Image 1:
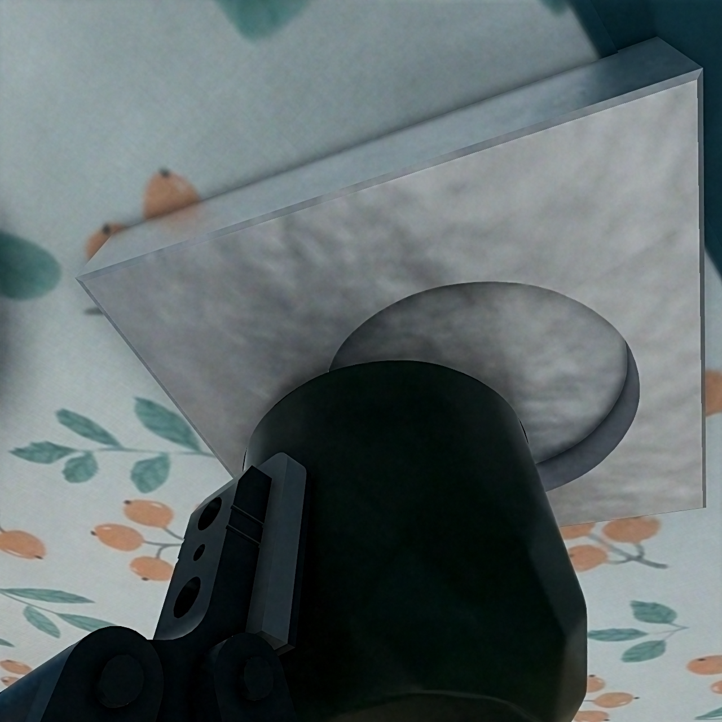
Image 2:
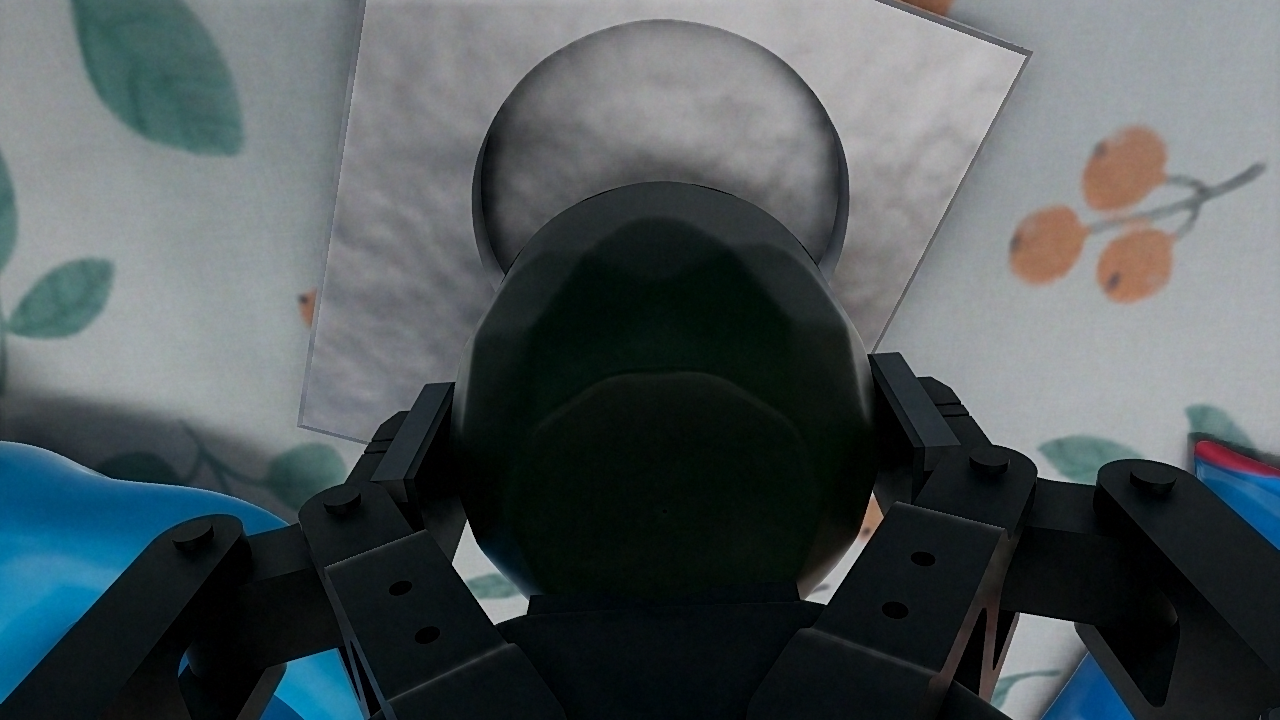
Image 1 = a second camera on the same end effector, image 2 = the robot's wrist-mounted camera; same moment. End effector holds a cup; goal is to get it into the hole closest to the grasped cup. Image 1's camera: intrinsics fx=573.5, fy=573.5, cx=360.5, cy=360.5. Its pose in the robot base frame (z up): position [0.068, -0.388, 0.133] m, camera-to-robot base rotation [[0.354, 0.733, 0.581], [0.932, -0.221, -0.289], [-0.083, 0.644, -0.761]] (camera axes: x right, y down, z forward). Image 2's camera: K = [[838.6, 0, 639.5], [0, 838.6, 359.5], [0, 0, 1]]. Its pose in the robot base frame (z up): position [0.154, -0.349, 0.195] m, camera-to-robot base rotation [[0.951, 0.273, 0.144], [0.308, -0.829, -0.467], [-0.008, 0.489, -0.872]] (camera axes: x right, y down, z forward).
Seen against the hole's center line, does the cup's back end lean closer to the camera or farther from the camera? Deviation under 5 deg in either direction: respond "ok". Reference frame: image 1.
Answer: Closer
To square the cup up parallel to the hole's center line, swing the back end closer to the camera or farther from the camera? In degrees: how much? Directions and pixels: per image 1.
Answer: Farther, 7 deg
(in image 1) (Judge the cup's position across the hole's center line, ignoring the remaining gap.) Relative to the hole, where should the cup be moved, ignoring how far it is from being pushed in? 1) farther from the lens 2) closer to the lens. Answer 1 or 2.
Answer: 2
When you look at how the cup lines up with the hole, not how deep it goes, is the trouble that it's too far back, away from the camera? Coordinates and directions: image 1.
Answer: Yes
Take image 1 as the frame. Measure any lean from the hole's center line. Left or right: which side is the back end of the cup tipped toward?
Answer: Right
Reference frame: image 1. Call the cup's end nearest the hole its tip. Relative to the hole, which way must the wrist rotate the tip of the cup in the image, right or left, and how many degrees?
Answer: Right, 8 degrees
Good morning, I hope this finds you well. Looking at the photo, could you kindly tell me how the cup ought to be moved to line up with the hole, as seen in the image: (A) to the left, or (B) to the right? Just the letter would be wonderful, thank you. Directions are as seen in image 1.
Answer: B
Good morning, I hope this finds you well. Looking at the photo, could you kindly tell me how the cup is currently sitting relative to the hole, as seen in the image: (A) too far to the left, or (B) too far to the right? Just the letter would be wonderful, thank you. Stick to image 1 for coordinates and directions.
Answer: A
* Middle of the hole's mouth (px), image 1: (475, 412)
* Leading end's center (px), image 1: (387, 480)
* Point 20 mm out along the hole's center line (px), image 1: (481, 472)
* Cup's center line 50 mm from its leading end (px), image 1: (409, 658)
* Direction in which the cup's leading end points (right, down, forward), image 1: [-0.05, -0.54, 0.84]
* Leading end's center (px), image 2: (662, 361)
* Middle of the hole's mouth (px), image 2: (660, 221)
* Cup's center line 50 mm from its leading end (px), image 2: (663, 458)
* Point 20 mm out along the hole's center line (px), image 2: (662, 257)
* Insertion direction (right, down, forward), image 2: [0.01, -0.49, 0.87]
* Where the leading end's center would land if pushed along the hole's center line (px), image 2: (662, 341)
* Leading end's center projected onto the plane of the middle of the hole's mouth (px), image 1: (388, 453)
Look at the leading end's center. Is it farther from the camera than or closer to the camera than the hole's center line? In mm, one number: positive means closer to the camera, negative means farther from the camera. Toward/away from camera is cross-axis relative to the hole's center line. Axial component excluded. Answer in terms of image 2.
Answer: -29.0
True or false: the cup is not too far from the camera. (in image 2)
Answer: False
